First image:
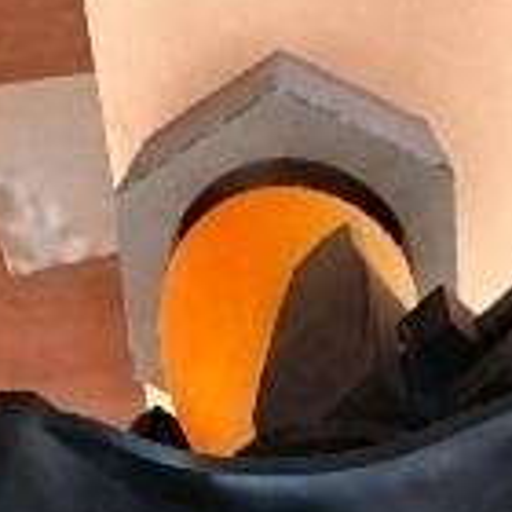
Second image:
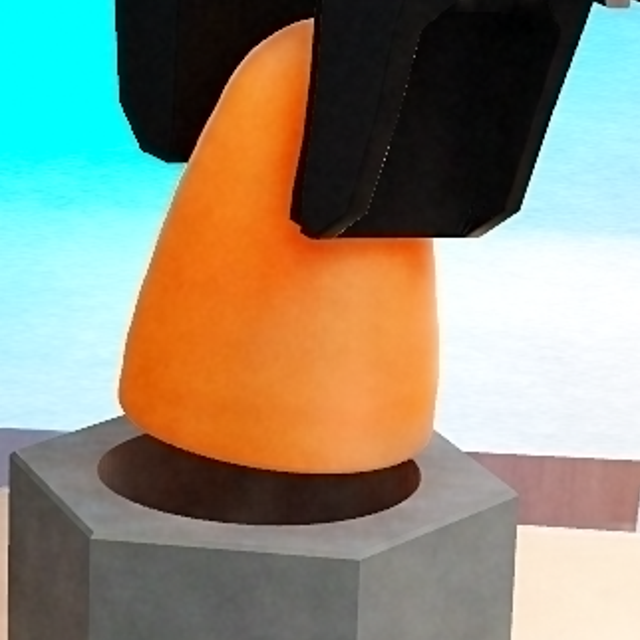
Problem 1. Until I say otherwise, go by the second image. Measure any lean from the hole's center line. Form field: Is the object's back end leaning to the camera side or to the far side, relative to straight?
The back end leans 2° to the camera side.

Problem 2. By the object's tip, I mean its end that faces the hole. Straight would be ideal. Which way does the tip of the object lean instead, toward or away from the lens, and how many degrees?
Away from the lens, 2°

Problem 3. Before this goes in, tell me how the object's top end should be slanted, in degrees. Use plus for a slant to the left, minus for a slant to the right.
+5°

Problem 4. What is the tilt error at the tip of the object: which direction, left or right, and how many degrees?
Left, 5°

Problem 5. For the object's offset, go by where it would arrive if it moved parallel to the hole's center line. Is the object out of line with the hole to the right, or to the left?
right

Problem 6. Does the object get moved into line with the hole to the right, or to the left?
left
